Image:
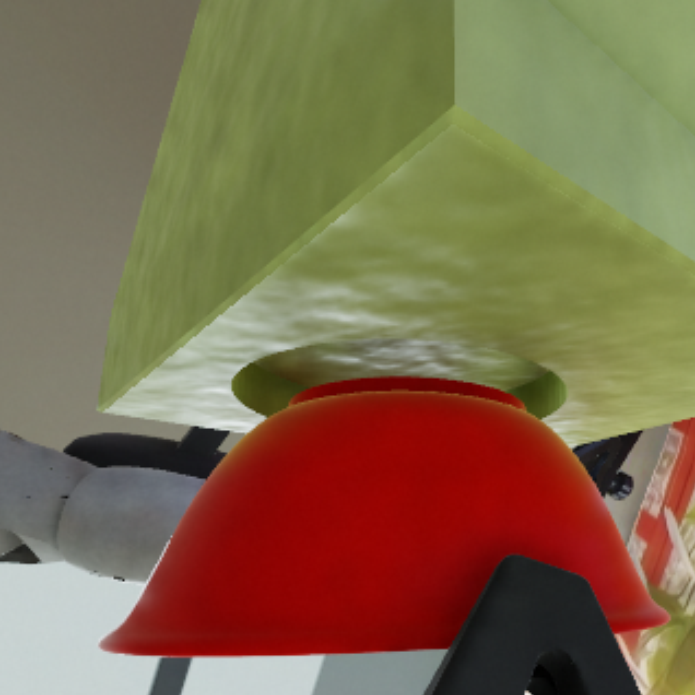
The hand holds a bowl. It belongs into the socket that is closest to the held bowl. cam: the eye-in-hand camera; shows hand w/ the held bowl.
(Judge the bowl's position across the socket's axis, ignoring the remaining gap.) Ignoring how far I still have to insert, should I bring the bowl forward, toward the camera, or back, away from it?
I should bring it back.

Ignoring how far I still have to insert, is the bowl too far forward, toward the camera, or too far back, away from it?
It's too far forward.

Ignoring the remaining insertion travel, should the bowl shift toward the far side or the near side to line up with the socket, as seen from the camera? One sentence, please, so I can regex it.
It should shift toward the far side.

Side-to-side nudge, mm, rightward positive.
-0.8 mm
